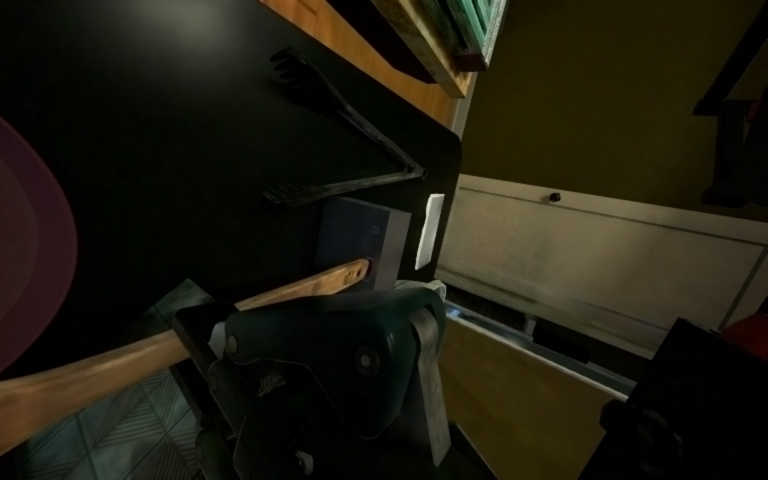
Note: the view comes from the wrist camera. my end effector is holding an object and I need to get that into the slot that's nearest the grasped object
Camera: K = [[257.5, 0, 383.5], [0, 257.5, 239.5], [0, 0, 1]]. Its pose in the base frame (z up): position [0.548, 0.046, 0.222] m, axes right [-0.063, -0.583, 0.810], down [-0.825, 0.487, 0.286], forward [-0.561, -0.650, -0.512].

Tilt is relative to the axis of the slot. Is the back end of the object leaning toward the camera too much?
Yes
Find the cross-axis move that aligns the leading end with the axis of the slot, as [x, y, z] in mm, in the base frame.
[-2.5, 1.3, 0.2]
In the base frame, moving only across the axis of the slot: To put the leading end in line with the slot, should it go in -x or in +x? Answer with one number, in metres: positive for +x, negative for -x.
-0.003
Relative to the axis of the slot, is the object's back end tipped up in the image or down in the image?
Down
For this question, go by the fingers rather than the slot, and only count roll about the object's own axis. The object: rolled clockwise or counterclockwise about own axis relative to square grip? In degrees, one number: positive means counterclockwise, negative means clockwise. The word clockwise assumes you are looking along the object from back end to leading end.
0
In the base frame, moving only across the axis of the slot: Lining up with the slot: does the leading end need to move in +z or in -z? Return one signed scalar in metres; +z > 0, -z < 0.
0.000
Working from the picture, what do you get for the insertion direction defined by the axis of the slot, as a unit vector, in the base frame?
[-0.47, -0.88, 0.00]
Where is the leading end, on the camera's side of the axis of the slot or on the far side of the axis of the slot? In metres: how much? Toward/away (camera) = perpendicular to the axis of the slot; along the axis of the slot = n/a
0.001 m to the camera's side
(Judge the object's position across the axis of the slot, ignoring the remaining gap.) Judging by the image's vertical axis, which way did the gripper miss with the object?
Up
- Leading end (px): (364, 267)
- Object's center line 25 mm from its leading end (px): (353, 272)
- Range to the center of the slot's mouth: 27.1 cm
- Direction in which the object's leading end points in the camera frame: [0.36, -0.09, 0.93]
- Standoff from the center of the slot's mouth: 0.005 m
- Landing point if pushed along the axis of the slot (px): (367, 266)
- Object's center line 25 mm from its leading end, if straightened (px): (348, 271)
